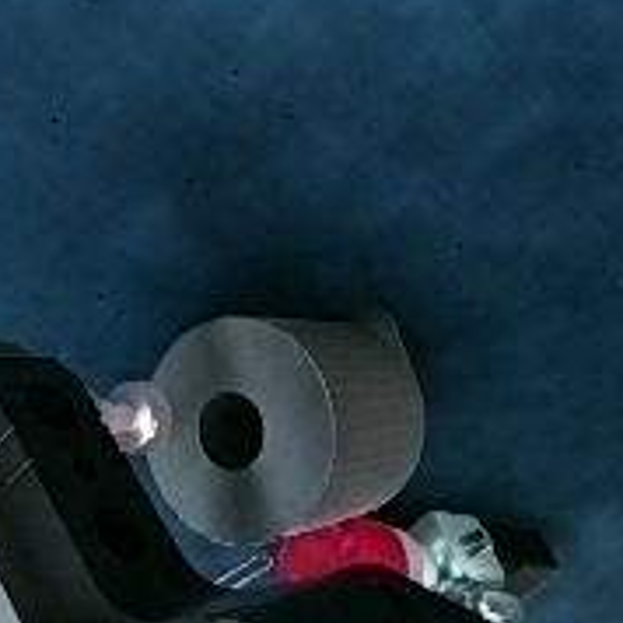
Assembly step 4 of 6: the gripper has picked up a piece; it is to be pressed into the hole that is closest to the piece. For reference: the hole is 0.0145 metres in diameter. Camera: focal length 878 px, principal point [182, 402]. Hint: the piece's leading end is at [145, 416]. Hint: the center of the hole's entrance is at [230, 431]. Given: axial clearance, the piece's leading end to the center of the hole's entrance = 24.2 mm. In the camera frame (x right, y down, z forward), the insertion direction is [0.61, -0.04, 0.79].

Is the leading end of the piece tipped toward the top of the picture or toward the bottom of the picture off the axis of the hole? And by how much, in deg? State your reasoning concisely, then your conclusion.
Leading end at [145, 416]
10 mm back along its center line: [102, 419]
If it were straight, that would be at [102, 420]
The difference has a component of 0.7 px toward the top of the picture
At about 6.6 px/mm, that's 0.7 / 6.6 = 0.1 mm
Its back end leans asin(0.1 / 10) = 1° that way, so its leading end points toward the bottom of the picture
So: down, 1°
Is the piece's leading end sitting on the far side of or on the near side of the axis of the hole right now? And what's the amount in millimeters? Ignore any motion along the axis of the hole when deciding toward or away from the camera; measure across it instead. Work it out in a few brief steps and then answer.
Leading end at [145, 416], hole at [230, 431]
Gap along the axis ≈ 24.2 mm
Pushed straight in, it lands at [230, 410]
Its miss has a component of 2.2 px to the near side
Scale that way ≈ 4.52 px/mm
Offset = 2.2 / 4.52 = 0.5 mm
So: near side, 0.5 mm
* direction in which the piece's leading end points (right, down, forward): [0.61, -0.03, 0.79]
